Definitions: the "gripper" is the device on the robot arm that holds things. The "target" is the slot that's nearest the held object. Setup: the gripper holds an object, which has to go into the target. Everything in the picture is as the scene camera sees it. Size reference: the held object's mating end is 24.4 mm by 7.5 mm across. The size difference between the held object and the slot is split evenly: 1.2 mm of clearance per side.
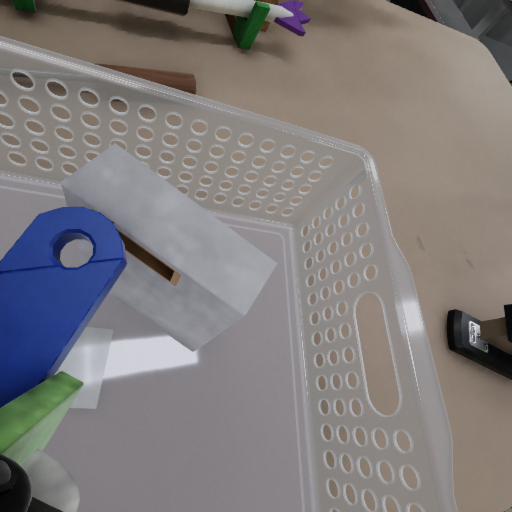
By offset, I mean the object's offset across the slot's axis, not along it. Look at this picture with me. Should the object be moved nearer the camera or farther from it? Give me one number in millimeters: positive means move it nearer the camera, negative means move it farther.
-11.4 mm
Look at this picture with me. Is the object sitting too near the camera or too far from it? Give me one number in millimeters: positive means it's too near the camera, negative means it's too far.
+11.4 mm
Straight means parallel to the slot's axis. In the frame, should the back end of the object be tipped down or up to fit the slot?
up
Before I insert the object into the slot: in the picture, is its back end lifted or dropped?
Dropped
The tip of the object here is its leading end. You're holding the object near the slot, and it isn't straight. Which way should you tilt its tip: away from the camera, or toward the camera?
away
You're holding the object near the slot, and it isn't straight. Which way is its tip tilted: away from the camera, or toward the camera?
toward
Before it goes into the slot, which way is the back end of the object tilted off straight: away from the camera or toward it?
The back end is tilted 9.7° away from the camera.
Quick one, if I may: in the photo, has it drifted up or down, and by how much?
Up, 14.1 mm
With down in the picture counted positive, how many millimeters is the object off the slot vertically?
-14.1 mm
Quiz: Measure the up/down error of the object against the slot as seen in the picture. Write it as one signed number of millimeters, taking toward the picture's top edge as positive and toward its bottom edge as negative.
+14.1 mm
